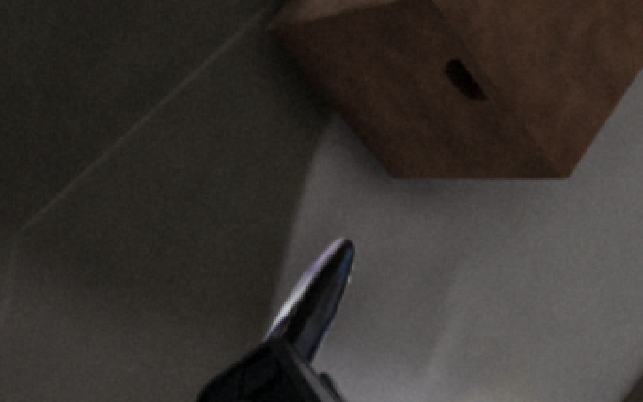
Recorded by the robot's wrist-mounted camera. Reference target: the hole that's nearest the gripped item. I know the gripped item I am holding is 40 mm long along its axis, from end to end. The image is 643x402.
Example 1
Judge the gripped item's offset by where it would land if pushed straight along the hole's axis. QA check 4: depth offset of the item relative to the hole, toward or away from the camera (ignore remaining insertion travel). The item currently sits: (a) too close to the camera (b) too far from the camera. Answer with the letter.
a

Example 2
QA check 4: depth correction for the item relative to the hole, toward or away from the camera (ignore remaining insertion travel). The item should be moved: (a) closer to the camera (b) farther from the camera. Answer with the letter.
b

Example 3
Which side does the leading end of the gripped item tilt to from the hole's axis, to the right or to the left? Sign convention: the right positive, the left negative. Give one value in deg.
-7

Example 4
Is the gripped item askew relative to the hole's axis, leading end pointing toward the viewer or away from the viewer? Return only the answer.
away

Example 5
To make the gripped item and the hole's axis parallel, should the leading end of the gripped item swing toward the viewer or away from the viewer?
toward
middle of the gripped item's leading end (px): [343, 242]
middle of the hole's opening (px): [463, 81]
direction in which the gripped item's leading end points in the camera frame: [0.41, -0.80, 0.43]
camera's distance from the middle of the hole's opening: 16.7 cm
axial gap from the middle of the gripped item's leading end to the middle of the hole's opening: 34 mm
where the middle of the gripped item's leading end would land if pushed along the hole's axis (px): [465, 74]
